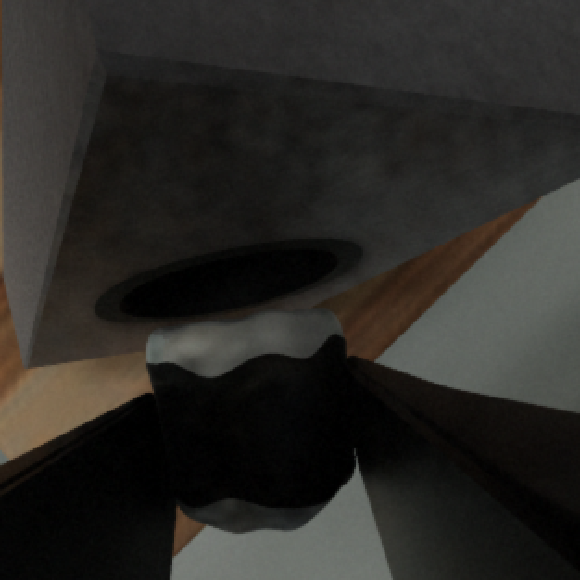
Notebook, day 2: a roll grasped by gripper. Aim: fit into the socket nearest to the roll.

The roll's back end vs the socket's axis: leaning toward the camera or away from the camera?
away
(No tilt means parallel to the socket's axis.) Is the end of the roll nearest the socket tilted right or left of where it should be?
right
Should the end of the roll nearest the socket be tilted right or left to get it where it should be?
left
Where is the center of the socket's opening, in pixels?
[229, 288]
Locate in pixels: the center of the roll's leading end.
[239, 317]
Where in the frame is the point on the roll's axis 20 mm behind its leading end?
[255, 431]
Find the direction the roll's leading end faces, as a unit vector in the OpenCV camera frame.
[-0.14, -0.98, -0.11]
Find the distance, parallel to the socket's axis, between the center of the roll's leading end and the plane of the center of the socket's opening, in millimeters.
5.3 mm
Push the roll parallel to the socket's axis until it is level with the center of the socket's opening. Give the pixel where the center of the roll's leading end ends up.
[232, 287]
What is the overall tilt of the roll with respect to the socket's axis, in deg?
7
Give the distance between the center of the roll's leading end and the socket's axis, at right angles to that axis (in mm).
1.0
